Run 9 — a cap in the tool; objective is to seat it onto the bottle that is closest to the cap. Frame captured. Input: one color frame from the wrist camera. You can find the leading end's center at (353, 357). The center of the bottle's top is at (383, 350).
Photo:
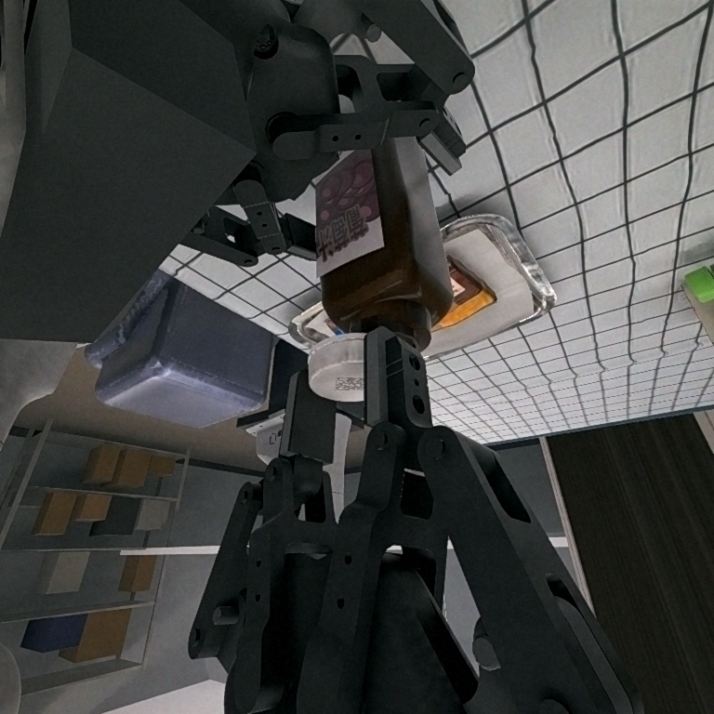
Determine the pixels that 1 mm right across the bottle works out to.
2.1
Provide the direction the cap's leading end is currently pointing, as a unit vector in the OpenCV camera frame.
[-0.05, -0.87, 0.49]
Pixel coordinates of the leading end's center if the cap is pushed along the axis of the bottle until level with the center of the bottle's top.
(353, 337)
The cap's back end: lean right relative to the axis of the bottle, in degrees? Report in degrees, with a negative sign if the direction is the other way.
2
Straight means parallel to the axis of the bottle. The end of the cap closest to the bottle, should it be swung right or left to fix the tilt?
It should be swung right.
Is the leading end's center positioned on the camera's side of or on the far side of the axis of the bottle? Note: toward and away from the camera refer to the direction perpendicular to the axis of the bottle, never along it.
camera's side
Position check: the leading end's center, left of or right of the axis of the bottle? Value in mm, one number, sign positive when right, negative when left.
-14
